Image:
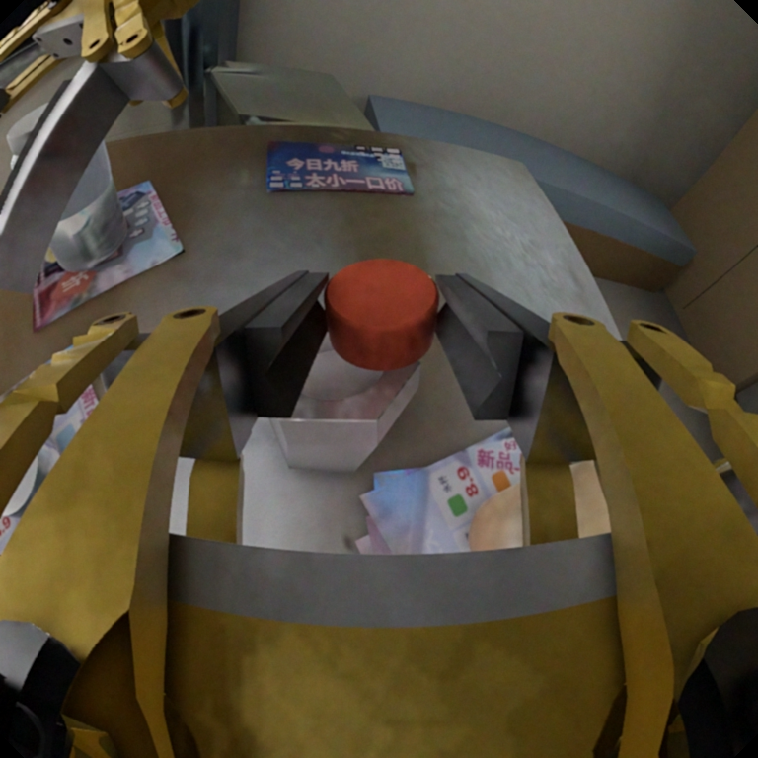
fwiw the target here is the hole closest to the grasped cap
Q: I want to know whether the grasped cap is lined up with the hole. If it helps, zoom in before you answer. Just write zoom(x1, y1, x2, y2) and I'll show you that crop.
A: zoom(230, 190, 580, 540)
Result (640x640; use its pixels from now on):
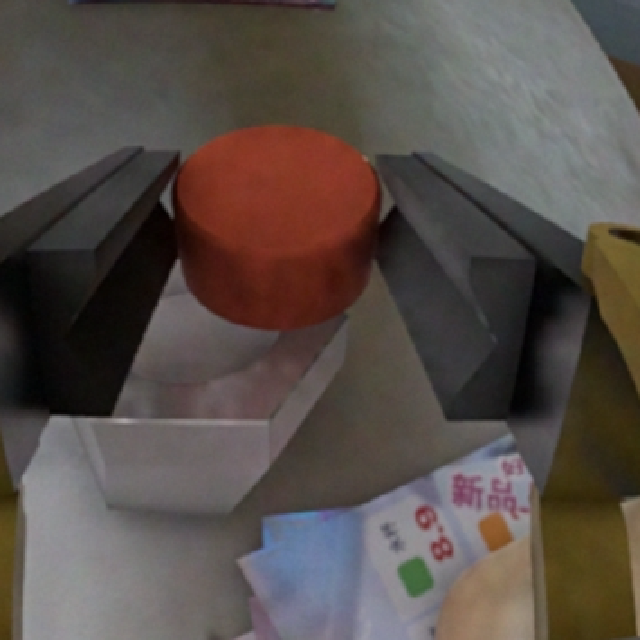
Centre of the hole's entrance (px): [191, 313]
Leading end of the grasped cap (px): [276, 255]
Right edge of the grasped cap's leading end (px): [371, 250]
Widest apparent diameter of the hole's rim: 183 px
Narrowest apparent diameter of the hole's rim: 124 px
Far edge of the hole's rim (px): [192, 257]
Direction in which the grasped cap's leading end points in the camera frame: [0.00, 0.61, 0.79]
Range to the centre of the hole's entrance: 15.4 cm
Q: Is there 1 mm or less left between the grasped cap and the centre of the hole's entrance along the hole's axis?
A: No
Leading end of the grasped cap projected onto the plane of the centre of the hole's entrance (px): [276, 327]
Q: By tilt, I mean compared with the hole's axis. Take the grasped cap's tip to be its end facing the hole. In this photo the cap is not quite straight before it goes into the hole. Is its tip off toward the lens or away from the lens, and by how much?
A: Away from the lens, 7.0°
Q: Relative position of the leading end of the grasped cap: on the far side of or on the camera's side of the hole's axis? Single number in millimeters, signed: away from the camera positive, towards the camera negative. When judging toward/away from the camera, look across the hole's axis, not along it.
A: -6.6
